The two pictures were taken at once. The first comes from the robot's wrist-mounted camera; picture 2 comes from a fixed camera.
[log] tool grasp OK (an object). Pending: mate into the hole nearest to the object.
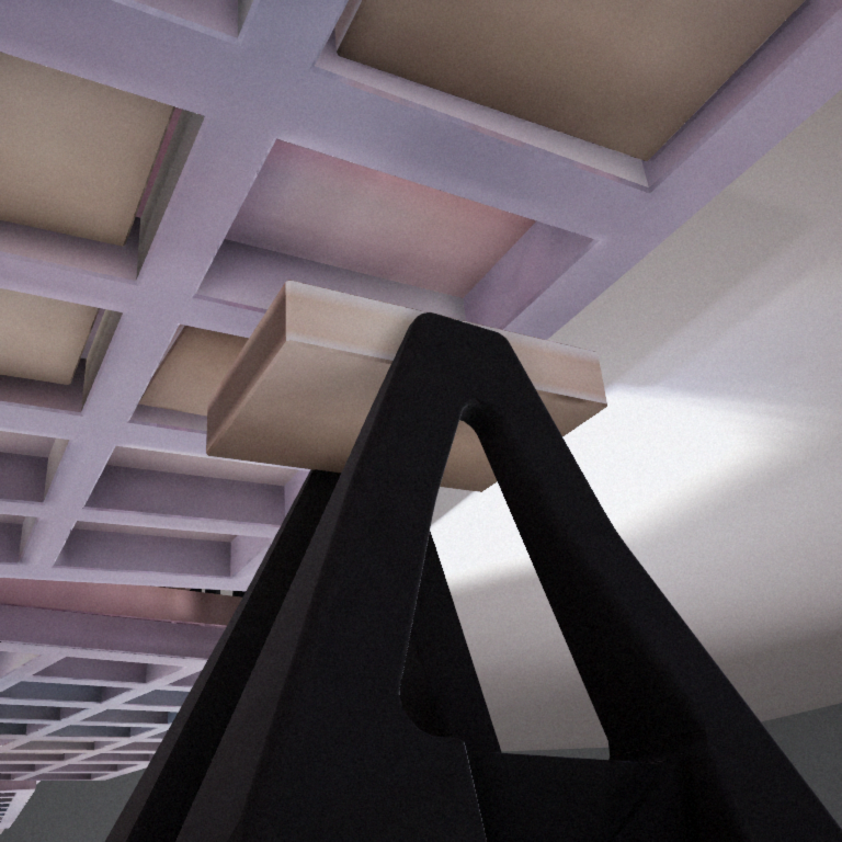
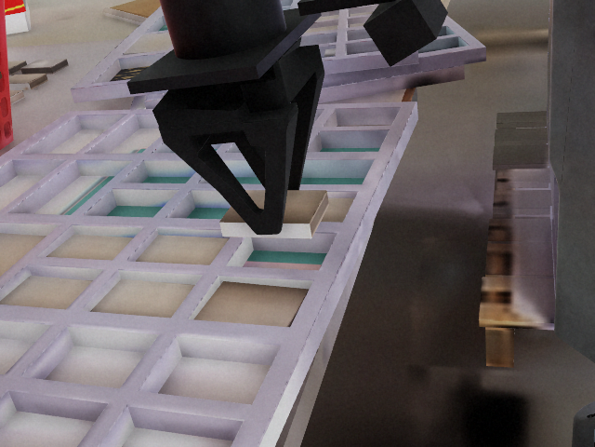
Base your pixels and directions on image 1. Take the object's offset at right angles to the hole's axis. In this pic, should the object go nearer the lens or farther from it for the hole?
Nearer
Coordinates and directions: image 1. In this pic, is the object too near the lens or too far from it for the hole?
Too far
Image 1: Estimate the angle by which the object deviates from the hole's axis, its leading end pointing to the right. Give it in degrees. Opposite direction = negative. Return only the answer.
1
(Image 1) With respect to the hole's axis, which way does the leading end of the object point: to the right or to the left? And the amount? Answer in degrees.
Right, 1 degree
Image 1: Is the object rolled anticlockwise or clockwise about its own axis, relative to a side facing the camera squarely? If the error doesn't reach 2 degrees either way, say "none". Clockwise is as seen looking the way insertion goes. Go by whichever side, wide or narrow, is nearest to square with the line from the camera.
Clockwise
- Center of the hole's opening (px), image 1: (391, 268)
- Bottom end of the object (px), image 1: (399, 376)
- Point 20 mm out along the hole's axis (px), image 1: (401, 369)
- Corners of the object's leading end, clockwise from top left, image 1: (286, 277), (599, 350), (477, 444), (207, 401)
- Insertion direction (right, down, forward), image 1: [-0.09, -0.89, 0.45]
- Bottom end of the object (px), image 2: (276, 220)
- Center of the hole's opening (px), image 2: (282, 249)
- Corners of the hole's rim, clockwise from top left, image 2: (249, 230), (337, 233), (318, 270), (224, 265)
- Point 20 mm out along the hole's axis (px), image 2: (276, 219)
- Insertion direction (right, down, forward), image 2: [0.14, 0.87, 0.47]
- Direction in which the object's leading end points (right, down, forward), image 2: [0.15, 0.86, 0.48]
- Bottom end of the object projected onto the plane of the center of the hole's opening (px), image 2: (282, 251)
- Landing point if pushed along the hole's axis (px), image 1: (390, 275)
